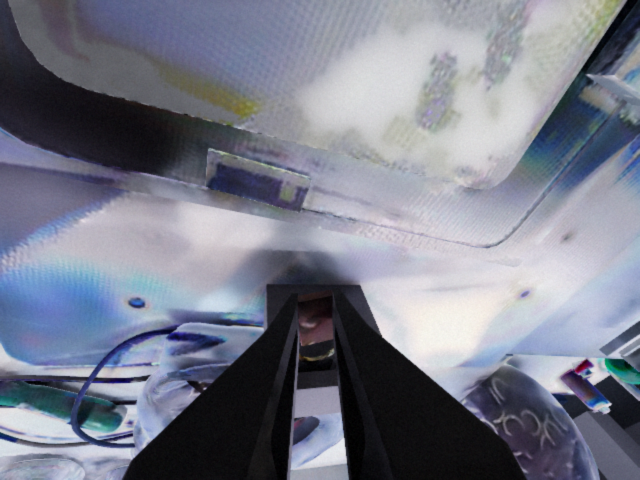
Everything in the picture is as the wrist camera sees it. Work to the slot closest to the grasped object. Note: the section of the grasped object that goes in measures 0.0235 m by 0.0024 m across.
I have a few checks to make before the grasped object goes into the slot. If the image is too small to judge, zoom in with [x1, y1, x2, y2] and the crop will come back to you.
[270, 290, 380, 400]
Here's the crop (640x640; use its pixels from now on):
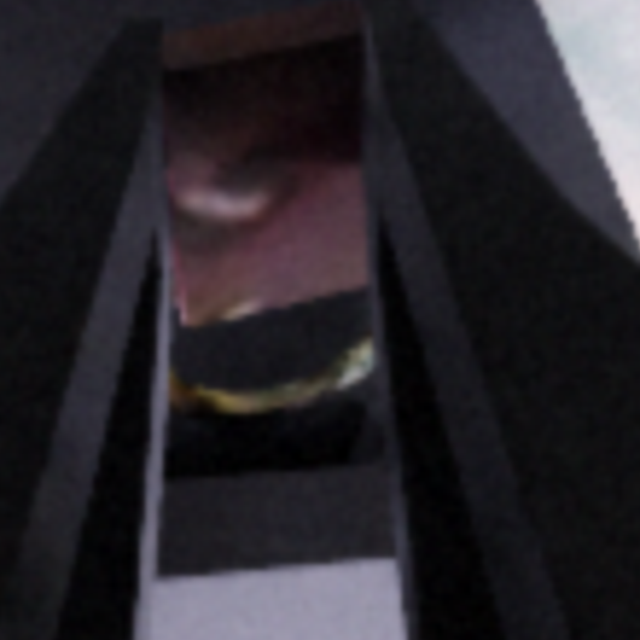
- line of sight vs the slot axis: 32 degrees

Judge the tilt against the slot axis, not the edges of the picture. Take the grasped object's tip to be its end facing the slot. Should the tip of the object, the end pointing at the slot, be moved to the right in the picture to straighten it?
No
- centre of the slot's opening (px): (228, 440)
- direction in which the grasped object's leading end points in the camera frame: [0.02, 0.83, 0.55]

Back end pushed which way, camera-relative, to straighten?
Away from the camera.

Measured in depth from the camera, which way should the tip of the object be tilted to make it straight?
Toward the camera
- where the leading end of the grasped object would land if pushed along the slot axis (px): (276, 414)
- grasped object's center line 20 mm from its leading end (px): (272, 268)

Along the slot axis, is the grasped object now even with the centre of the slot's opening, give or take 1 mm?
yes

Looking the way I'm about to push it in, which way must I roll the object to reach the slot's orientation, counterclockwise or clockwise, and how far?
Clockwise, 4°.
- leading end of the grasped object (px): (278, 410)

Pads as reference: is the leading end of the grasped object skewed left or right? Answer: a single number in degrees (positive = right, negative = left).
1

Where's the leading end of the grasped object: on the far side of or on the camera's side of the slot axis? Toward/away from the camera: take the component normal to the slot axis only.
far side

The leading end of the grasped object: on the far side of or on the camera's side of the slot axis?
far side

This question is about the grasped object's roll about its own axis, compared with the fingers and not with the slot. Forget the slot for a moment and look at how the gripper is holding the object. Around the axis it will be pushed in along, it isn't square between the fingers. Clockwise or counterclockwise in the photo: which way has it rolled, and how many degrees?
counterclockwise, 13 degrees

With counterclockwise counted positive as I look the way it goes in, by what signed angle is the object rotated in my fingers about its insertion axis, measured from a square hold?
13°
